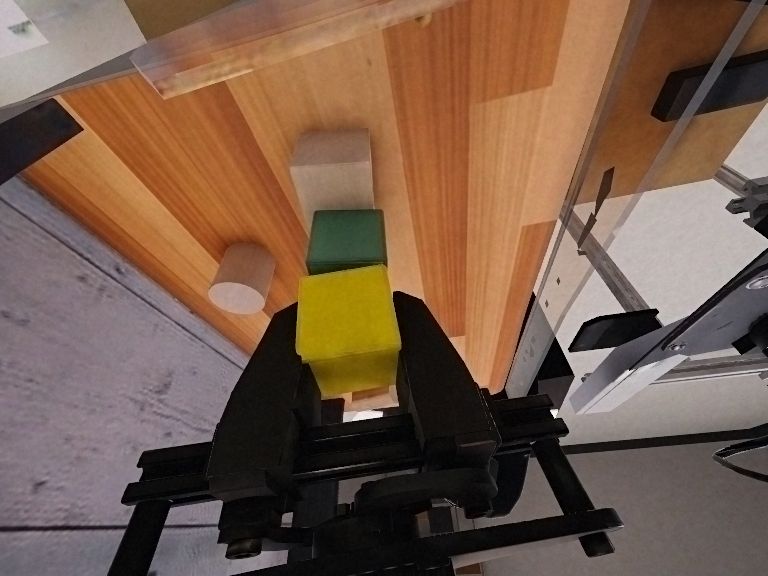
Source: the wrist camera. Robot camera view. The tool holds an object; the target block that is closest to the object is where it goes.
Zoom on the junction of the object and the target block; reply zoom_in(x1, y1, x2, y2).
zoom_in(260, 230, 440, 410)
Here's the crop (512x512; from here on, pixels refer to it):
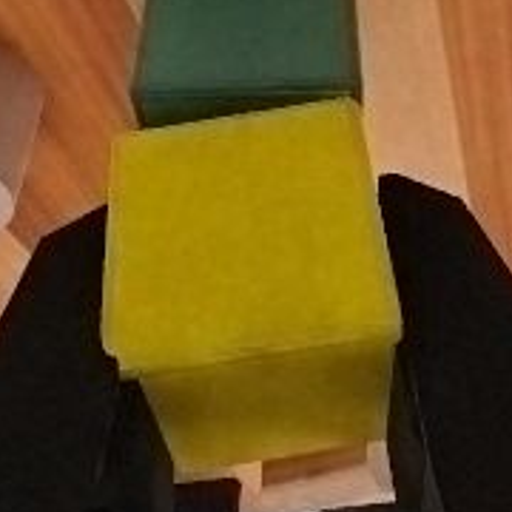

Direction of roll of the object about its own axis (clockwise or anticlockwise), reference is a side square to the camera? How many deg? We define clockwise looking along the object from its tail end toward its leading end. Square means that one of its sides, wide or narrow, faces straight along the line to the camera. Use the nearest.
Anticlockwise, 7 degrees

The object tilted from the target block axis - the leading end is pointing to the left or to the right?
Left

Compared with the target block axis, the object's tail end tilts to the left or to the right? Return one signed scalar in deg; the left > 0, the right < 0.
-5

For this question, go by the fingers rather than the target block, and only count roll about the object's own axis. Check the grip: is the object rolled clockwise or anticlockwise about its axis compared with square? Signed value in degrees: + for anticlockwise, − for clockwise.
6

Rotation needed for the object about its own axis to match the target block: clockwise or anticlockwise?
Clockwise

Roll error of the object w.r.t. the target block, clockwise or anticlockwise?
Anticlockwise
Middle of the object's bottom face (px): (254, 184)
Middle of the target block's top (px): (254, 166)
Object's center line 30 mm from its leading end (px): (273, 408)
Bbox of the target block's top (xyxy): [123, 85, 364, 232]
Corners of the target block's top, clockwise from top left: (123, 92), (364, 85), (360, 226), (164, 232)
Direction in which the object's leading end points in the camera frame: [-0.14, -0.76, 0.63]
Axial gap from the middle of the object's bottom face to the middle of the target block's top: 3 mm
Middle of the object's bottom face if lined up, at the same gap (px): (254, 185)
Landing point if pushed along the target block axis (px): (255, 164)
